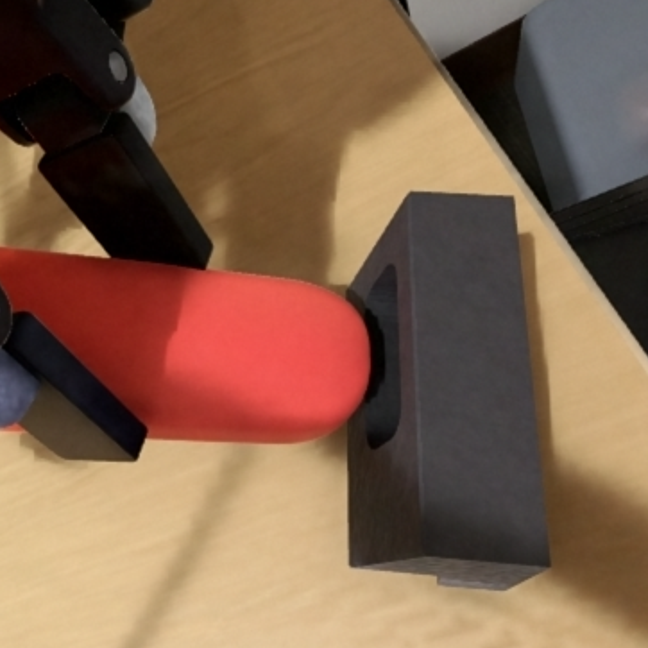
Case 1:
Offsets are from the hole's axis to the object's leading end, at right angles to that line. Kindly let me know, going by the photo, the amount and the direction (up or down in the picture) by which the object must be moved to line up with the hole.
Up, 2 mm
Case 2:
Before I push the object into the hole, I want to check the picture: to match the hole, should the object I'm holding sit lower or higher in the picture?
higher
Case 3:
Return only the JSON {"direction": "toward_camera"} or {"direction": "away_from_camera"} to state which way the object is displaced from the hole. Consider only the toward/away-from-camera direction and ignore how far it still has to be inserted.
{"direction": "away_from_camera"}
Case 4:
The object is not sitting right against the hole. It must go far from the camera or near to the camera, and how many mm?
Near to the camera, by 5 mm.
